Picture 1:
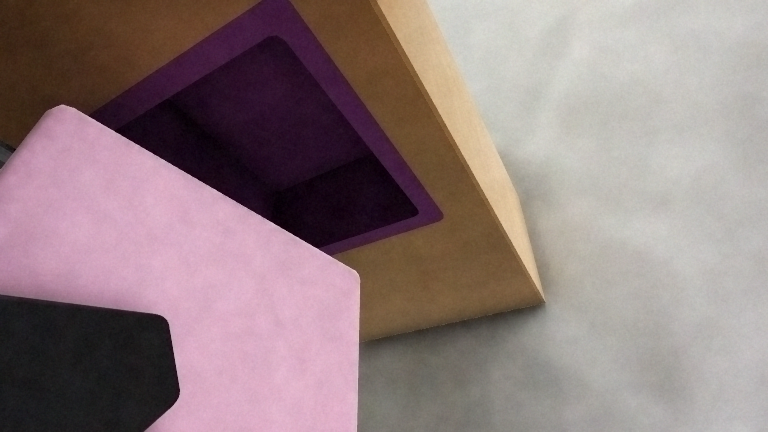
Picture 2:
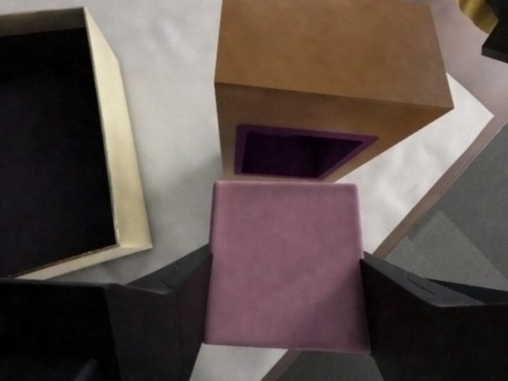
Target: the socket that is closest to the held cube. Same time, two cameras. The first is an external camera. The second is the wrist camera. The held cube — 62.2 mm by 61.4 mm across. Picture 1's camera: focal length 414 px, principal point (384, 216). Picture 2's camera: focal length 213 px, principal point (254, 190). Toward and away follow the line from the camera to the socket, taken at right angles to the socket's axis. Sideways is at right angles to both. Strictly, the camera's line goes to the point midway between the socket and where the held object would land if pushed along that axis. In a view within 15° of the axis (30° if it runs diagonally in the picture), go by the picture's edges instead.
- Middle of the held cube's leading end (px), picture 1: (162, 261)
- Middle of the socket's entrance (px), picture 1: (266, 185)
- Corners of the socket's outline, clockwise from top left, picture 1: (81, 150), (277, 30), (421, 214), (260, 267)
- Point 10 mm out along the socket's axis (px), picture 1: (259, 214)
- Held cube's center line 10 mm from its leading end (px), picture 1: (147, 304)
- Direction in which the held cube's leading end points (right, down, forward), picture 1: [-0.02, -0.80, 0.60]
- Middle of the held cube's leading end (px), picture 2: (279, 195)
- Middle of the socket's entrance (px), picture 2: (290, 160)
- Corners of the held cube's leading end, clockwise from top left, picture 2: (213, 179), (359, 182), (320, 206), (233, 203)
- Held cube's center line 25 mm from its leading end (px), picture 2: (279, 241)
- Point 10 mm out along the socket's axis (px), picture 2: (291, 174)
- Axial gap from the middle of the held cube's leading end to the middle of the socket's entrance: 28.2 mm
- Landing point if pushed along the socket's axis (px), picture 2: (279, 149)
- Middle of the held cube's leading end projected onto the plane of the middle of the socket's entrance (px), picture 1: (199, 167)
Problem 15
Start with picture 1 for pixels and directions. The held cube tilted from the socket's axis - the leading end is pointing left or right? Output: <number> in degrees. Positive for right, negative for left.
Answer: -2
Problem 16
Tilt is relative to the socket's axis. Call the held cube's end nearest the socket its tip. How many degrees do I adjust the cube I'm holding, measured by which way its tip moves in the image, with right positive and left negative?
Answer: 2°
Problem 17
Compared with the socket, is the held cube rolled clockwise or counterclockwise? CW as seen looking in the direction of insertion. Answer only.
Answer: Counterclockwise
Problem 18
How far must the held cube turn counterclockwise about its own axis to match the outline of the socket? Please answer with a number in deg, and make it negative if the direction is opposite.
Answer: -9
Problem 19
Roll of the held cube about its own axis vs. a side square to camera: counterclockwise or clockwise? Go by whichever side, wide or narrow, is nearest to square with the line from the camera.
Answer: Clockwise
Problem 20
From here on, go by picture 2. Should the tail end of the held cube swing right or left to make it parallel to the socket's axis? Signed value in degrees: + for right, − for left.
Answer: 0
